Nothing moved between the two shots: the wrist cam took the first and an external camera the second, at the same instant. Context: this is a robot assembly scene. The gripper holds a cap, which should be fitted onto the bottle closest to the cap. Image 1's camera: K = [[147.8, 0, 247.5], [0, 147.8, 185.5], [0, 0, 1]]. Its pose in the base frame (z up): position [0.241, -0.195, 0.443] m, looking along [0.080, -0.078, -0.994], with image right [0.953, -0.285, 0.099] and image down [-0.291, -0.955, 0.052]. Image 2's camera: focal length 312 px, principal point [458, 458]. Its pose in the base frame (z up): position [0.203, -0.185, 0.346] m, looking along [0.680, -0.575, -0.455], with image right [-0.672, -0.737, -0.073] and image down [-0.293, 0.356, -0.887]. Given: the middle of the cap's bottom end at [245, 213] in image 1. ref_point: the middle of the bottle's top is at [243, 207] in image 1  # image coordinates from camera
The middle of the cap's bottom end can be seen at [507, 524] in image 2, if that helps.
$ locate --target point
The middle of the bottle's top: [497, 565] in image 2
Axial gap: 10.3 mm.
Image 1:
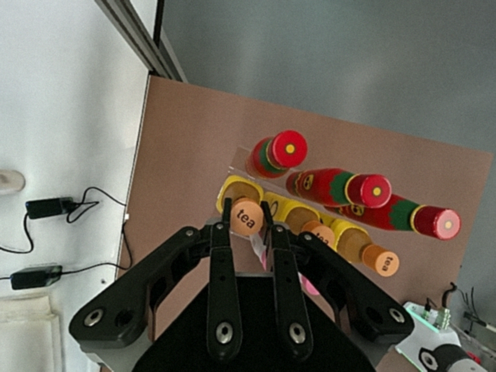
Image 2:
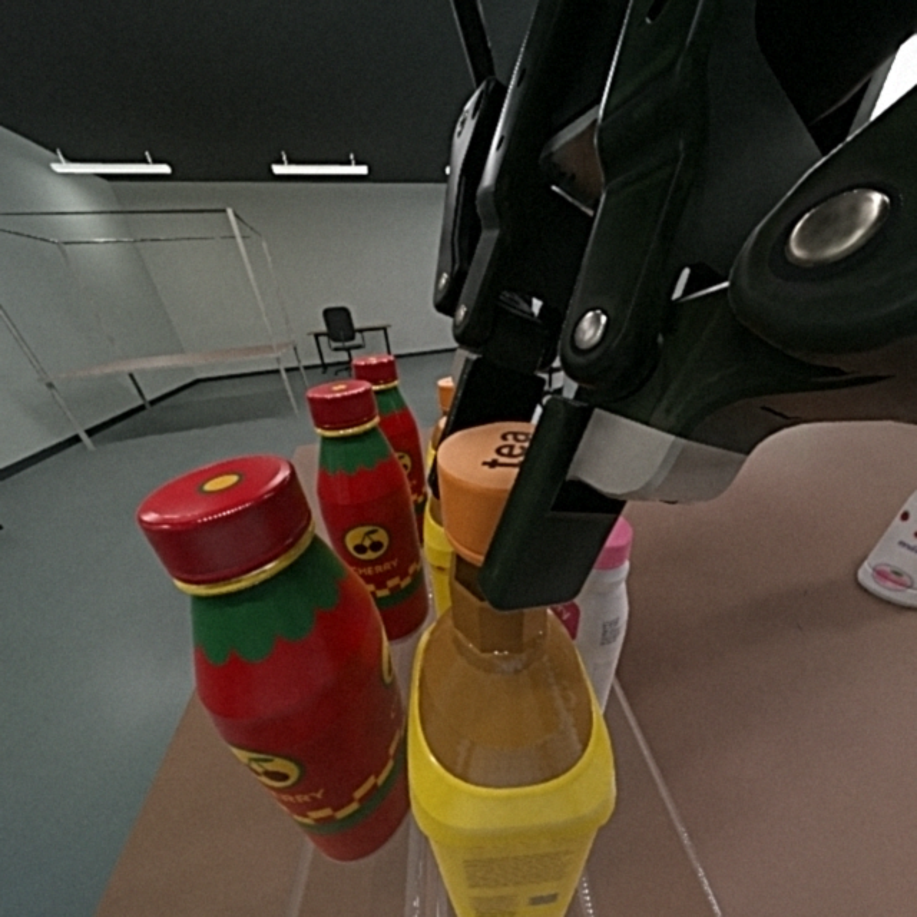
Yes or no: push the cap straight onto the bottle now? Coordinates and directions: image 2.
No. Shift the cap 3 mm left and 3 mm closer to the camera. Then slide it straight on.
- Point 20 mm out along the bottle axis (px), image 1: [244, 211]
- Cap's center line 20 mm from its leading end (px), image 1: [246, 218]
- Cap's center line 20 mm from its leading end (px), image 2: [507, 451]
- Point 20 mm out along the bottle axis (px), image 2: [495, 499]
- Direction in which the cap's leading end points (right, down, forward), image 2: [0.08, 0.88, 0.47]
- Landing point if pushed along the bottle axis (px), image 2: [507, 555]
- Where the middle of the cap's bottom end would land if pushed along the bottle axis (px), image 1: [244, 210]
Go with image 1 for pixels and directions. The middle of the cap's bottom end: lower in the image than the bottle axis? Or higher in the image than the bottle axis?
Lower
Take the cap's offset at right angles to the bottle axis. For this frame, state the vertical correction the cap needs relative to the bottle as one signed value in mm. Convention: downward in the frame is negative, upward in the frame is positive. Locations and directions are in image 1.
+4 mm
